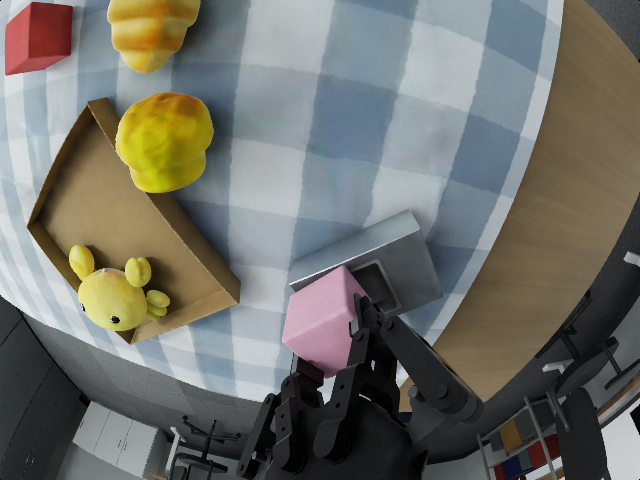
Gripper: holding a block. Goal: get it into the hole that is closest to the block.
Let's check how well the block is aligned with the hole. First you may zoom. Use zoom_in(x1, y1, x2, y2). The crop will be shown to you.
zoom_in(210, 210, 410, 410)
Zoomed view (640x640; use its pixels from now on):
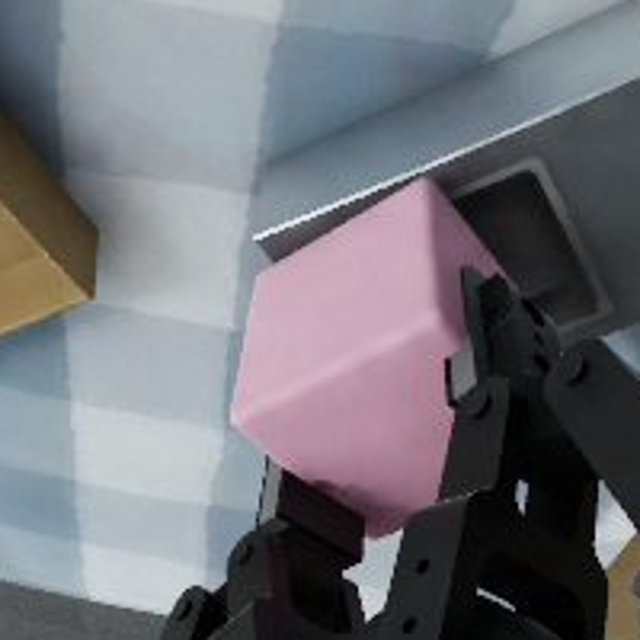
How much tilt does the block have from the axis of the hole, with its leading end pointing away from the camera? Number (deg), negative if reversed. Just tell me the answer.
6
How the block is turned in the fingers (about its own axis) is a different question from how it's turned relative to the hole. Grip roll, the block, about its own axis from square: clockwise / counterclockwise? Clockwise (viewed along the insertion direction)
Clockwise
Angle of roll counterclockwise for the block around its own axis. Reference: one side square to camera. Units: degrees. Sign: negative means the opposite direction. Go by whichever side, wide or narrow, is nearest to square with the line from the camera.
33
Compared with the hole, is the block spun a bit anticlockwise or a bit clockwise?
anticlockwise
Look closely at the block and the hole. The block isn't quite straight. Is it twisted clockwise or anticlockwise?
anticlockwise
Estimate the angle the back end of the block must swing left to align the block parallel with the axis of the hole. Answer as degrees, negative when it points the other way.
1
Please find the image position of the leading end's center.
(398, 293)
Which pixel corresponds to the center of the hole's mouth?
(473, 282)
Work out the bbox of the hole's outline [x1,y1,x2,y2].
[330, 166, 603, 375]
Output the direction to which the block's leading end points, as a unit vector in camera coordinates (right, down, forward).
[0.03, -0.42, 0.90]
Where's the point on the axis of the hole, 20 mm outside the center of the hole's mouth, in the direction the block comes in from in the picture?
(480, 342)
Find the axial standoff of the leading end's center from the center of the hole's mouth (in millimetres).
3.7 mm
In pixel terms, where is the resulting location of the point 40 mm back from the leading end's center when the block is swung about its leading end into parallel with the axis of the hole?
(400, 426)
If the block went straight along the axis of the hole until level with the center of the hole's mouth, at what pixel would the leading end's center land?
(398, 283)
